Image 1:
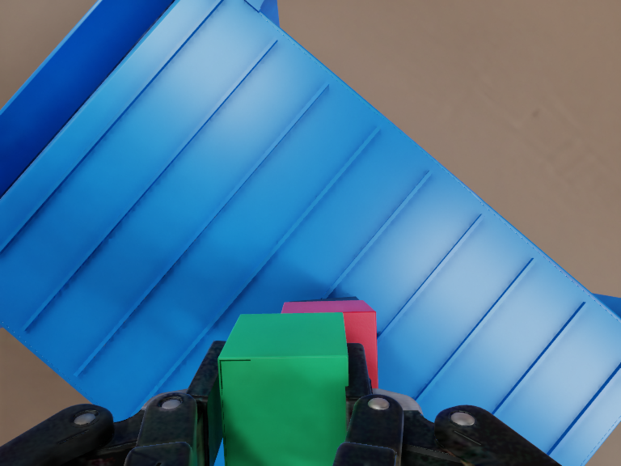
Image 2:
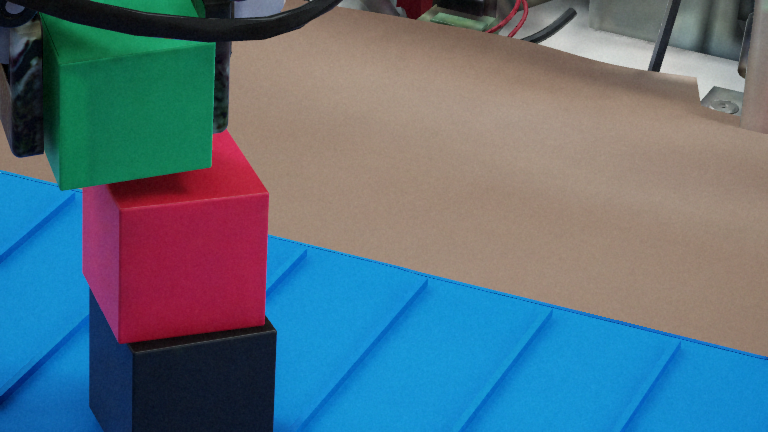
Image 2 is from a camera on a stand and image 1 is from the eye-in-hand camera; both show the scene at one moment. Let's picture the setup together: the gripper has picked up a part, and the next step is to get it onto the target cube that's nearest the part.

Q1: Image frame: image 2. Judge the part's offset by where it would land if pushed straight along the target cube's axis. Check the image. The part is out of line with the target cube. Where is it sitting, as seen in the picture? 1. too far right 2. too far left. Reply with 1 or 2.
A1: 2

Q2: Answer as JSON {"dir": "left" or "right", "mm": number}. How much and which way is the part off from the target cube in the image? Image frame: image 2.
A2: {"dir": "left", "mm": 13}

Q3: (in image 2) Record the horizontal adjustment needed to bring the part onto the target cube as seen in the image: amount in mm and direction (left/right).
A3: 13 mm right

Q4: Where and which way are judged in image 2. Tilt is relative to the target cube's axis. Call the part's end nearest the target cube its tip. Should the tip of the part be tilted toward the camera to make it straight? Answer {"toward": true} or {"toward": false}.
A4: {"toward": true}

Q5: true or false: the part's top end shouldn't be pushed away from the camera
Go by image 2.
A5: false

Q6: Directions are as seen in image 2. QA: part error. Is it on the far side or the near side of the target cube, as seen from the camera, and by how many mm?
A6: Near side, 1 mm

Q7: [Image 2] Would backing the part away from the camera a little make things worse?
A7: No
